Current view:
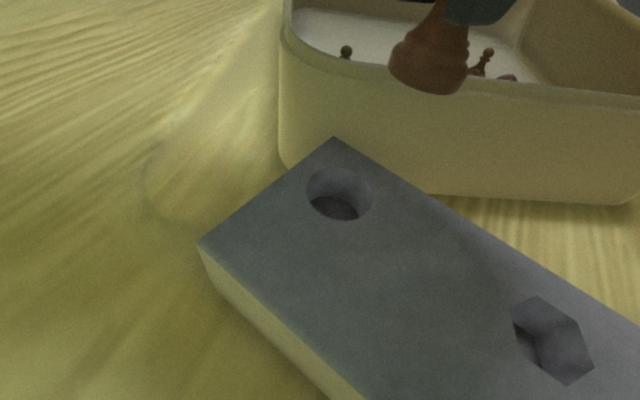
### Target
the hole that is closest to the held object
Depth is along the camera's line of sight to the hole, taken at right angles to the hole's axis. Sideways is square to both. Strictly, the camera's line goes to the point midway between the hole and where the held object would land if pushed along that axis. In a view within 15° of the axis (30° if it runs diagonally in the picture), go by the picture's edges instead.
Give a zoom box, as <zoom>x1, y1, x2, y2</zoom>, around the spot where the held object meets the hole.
<zoom>190, 0, 530, 340</zoom>
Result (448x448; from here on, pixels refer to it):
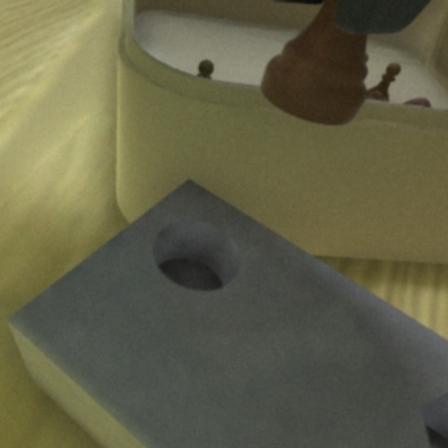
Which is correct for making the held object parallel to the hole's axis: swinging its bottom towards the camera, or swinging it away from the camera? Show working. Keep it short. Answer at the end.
If it were straight, the held object would be seen about 65° from end-on
It's seen about 72° from end-on
Its top leans 72 - 65 = 7° away from the camera, so its bottom points towards the camera
Answer: Away
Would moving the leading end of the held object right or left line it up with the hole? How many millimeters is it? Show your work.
Bottom at x=305, y=102, hole at x=197, y=252
Gap along the axis ≈ 34.6 mm
Pushed straight in, it lands at x=243, y=242
Its miss has a component of 39.2 px right
Scale that way ≈ 4.48 px/mm
Offset = 39.2 / 4.48 = 8.8 mm
Answer: 8.8 mm left
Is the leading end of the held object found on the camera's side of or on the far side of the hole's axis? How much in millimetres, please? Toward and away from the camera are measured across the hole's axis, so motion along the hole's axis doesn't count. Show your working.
Bottom at x=305, y=102, hole at x=197, y=252
Gap along the axis ≈ 34.6 mm
Pushed straight in, it lands at x=243, y=242
Its miss has a component of 25.3 px away from the camera
Scale that way ≈ 3.31 px/mm
Offset = 25.3 / 3.31 = 7.6 mm
Answer: 7.6 mm to the far side
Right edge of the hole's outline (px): x=240, y=268
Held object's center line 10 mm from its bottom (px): x=337, y=31
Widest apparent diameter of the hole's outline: 90 px
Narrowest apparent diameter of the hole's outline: 68 px
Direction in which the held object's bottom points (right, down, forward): [-0.19, 0.68, 0.70]
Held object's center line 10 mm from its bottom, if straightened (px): x=336, y=34
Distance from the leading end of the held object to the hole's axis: 11.6 mm
